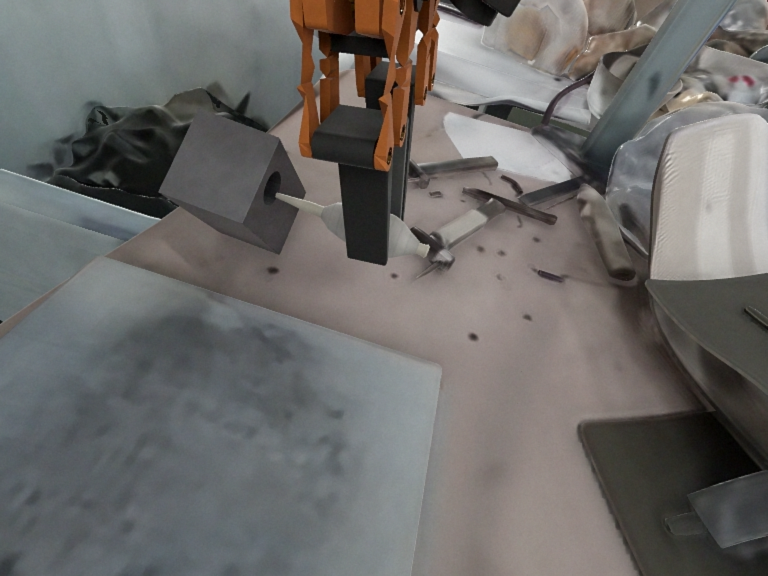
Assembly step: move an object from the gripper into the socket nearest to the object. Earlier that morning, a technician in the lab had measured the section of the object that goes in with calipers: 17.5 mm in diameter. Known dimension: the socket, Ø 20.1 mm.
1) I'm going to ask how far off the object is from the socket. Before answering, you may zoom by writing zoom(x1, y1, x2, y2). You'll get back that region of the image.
zoom(240, 140, 360, 260)
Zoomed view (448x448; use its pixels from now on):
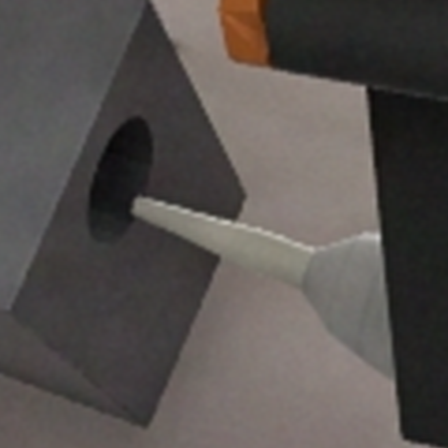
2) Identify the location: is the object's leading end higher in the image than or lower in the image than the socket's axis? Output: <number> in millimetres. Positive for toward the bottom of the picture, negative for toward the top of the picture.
2.2
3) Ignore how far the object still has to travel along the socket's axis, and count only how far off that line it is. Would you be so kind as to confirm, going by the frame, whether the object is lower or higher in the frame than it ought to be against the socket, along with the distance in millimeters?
Lower, 2.2 mm
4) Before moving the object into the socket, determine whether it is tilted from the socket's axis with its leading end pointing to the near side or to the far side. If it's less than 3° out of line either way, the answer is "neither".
neither
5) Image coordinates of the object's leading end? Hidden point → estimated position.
x=136, y=205
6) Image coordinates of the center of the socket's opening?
x=121, y=183
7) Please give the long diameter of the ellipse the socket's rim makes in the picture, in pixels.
137 px
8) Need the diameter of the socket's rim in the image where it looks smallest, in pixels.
54 px
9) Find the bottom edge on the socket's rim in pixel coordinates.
x=100, y=248
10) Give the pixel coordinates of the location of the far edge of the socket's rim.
x=145, y=192
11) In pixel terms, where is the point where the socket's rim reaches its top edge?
x=141, y=117
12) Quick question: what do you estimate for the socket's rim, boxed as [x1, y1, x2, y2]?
[87, 117, 152, 248]
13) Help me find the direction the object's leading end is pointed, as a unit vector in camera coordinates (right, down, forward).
[-0.93, -0.35, 0.02]
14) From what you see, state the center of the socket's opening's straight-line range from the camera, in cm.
22.0 cm
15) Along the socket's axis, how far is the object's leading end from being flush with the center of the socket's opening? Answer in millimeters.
2.5 mm
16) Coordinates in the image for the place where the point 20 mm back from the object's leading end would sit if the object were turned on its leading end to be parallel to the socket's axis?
x=261, y=251
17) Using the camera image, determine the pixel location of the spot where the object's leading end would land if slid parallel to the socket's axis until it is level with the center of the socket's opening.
x=121, y=199
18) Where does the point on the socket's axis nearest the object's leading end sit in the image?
x=136, y=189
